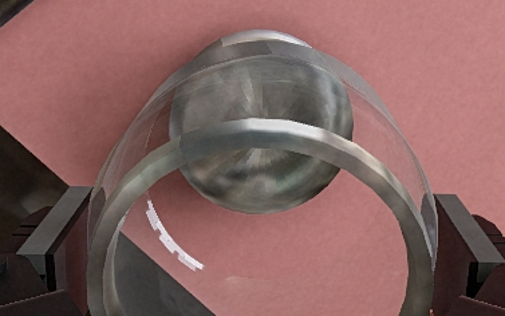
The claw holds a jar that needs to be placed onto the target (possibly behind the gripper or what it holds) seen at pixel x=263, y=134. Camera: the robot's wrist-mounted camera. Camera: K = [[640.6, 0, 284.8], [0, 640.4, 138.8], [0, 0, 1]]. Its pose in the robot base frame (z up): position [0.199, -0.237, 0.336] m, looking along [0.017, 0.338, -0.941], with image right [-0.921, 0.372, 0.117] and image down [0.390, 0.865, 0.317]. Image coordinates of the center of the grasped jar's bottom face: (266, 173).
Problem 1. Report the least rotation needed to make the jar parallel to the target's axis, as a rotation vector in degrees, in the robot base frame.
[-3, -6, 0]
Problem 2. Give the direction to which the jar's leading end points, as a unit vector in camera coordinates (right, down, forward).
[-0.01, -0.32, 0.95]
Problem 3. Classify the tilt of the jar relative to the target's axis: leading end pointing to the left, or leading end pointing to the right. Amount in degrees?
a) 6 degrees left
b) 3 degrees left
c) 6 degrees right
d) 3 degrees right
c
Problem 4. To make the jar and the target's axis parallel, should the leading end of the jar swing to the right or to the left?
left
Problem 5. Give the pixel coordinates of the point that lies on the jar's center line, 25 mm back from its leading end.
(264, 210)
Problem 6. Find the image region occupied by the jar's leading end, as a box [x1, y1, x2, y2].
[139, 47, 393, 284]
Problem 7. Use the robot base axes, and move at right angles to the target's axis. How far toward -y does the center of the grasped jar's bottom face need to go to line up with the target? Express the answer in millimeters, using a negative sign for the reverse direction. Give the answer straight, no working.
-8.4
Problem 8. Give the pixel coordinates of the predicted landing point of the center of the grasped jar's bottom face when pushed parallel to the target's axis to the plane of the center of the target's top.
(252, 115)
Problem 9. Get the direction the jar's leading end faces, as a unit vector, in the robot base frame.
[-0.10, 0.04, -0.99]
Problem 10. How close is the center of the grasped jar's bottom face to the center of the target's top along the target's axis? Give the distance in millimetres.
57.5 mm
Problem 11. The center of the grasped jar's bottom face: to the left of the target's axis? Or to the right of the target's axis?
left
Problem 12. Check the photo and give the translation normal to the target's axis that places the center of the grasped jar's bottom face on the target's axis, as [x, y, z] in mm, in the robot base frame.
[-0.9, 8.4, 0.0]
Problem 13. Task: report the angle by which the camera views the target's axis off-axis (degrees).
19
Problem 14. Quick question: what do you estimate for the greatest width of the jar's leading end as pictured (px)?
254
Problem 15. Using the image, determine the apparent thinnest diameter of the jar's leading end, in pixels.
236
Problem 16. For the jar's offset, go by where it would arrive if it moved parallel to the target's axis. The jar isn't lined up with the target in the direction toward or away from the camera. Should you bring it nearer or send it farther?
Farther
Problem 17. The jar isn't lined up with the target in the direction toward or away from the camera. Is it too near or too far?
Too near
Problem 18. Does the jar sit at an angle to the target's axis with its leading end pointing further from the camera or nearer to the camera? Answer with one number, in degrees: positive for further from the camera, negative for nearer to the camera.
+2
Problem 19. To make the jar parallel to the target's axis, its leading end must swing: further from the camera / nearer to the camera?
nearer
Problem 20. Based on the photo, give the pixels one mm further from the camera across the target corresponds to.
2.6
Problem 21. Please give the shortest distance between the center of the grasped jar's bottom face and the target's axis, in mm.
8.4
